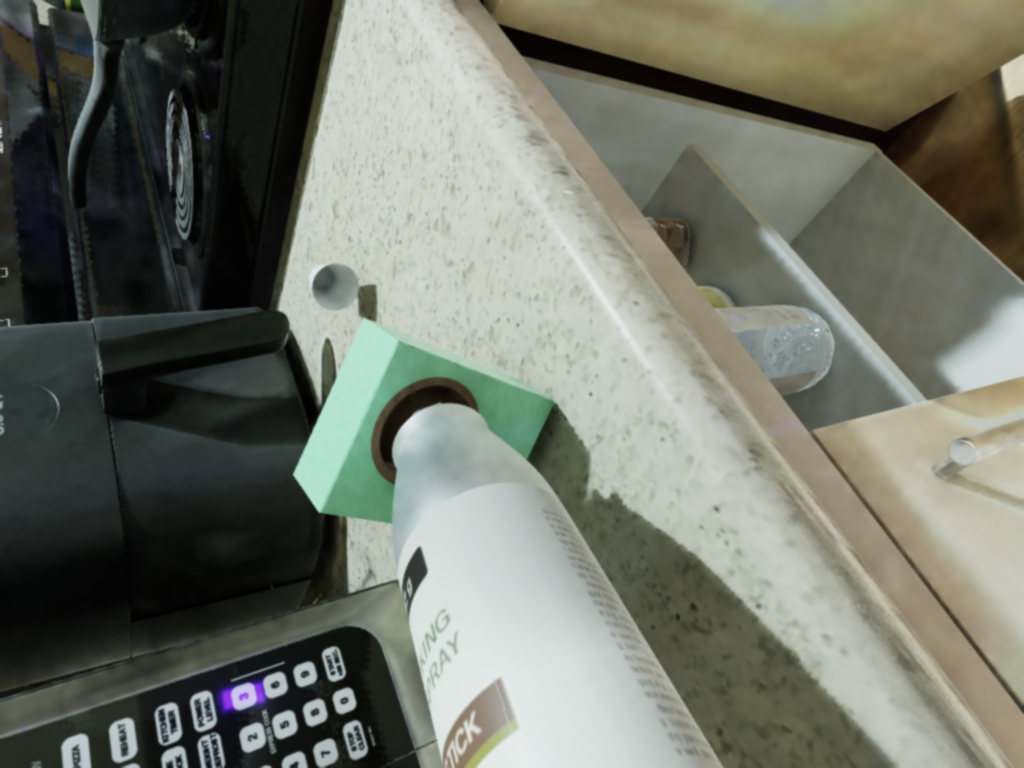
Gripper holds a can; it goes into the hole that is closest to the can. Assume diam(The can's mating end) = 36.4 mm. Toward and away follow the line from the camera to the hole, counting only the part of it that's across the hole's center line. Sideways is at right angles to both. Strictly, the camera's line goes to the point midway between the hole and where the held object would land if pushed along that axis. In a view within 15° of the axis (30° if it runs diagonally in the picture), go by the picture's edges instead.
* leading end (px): [435, 431]
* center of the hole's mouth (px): [428, 434]
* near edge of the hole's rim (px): [395, 406]
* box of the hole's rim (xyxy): [379, 385, 472, 480]
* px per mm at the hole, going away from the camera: 2.0
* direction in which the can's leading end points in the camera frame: [-0.32, -0.48, 0.82]
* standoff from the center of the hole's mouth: 8.6 mm
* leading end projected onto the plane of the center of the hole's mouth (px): [424, 422]
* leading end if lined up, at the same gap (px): [438, 443]
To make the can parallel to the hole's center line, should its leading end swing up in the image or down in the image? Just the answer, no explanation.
down
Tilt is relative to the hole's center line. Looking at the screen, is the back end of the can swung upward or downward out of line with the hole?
downward
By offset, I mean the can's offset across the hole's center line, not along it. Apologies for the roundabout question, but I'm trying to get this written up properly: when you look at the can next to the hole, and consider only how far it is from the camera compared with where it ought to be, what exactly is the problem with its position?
It's too close to the camera
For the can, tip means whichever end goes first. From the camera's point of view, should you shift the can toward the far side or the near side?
The far side
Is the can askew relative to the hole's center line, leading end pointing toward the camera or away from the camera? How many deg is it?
away, 5°
